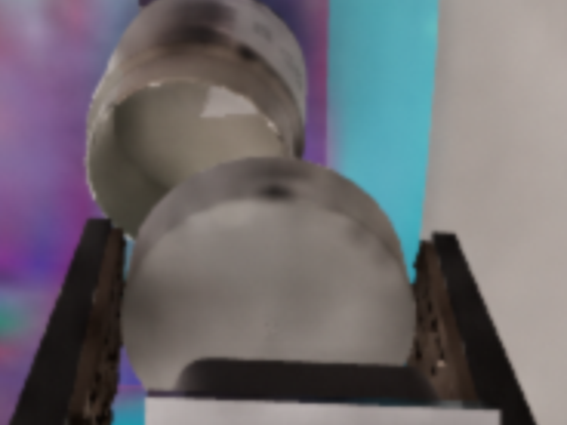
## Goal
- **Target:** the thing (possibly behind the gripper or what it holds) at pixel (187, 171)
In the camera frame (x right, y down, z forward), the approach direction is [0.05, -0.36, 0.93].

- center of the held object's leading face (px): (267, 276)
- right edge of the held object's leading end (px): (402, 292)
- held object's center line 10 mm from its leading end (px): (268, 309)
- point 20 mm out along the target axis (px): (176, 221)
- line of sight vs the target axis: 31°
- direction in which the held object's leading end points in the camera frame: [-0.01, -0.34, 0.94]
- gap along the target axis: 41 mm
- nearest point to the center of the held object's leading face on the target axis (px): (161, 283)
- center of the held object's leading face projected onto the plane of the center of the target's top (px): (276, 164)

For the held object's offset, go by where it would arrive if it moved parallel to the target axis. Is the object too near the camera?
Yes

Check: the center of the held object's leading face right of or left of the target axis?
right
